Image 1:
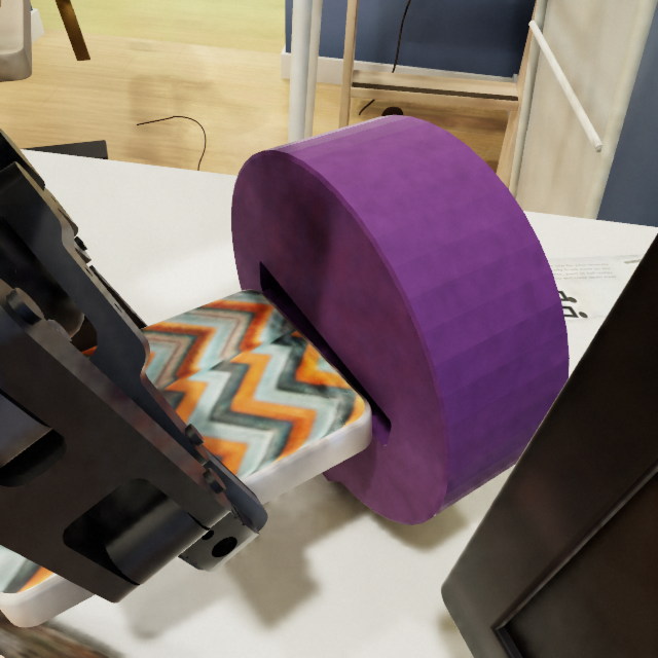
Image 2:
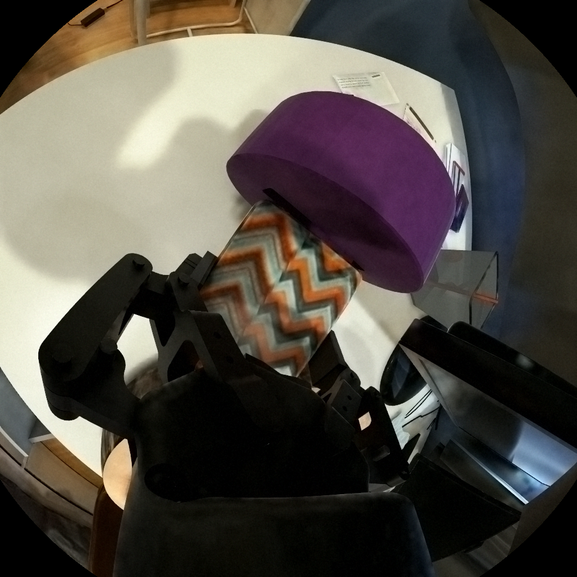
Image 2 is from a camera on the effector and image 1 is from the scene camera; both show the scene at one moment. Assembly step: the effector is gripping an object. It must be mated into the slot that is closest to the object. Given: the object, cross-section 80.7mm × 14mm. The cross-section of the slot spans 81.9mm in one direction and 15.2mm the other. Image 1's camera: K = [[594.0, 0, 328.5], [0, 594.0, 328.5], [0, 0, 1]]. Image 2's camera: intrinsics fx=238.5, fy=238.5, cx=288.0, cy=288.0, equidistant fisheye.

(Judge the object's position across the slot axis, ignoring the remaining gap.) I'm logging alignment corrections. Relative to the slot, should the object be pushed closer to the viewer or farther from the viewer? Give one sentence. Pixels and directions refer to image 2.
It should be pushed closer to the viewer.
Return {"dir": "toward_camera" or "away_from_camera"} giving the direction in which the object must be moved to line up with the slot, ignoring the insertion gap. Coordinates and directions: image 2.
{"dir": "toward_camera"}
